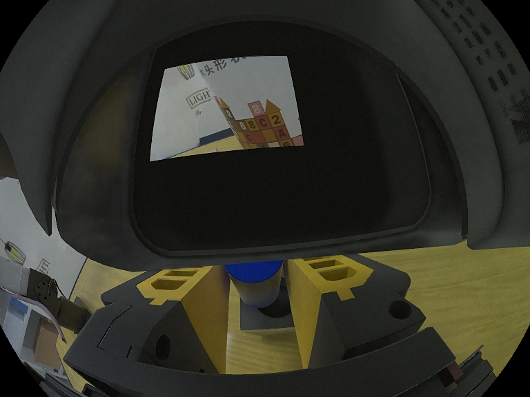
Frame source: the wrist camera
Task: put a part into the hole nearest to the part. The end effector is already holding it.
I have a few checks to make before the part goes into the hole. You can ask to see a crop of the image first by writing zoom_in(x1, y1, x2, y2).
zoom_in(160, 220, 310, 370)
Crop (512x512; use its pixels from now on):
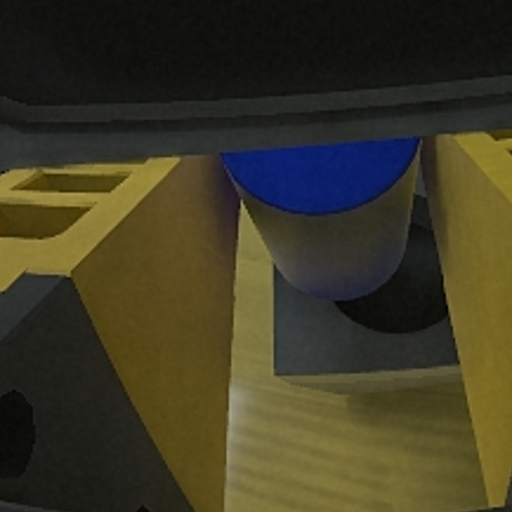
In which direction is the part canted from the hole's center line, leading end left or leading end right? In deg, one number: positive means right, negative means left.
-0.2
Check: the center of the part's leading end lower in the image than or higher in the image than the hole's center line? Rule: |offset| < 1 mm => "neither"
higher
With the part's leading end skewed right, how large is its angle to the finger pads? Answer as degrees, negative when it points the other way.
-0.4
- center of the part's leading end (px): (337, 236)
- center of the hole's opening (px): (397, 261)
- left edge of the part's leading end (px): (269, 235)
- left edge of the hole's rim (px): (320, 261)
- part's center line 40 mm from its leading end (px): (325, 164)
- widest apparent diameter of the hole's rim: 153 px
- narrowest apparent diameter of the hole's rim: 141 px
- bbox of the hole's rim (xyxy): [321, 192, 473, 333]
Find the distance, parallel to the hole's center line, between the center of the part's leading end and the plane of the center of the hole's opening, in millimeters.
Hard to tell from nearly end-on: about 0 to 13 mm. A side view would help.
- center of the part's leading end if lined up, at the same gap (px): (397, 259)
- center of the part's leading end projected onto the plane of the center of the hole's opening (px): (338, 238)
